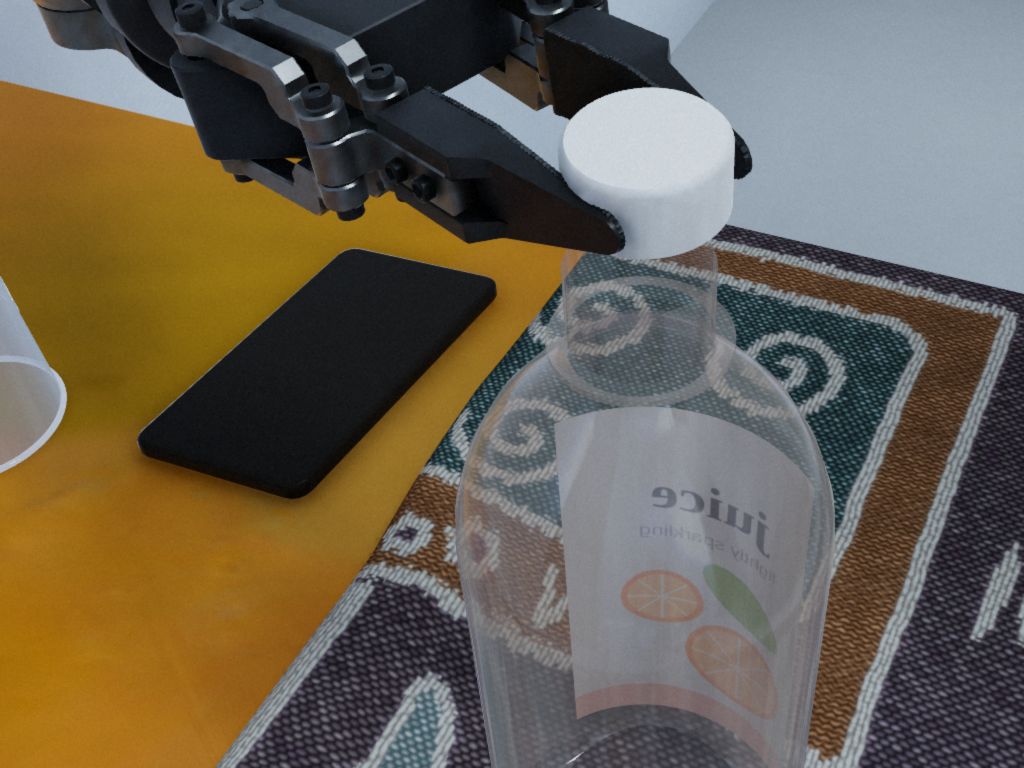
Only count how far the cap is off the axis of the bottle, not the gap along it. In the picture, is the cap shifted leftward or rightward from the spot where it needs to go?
It's shifted rightward.
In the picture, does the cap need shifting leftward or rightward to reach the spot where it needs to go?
It needs shifting leftward.
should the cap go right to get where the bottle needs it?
no
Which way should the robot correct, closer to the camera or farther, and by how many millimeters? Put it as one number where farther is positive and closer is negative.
-15 mm
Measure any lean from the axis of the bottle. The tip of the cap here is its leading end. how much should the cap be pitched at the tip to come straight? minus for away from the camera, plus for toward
+5°
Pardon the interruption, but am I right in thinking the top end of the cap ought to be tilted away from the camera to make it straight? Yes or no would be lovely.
Yes
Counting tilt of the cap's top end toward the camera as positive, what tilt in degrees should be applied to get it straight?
-5°
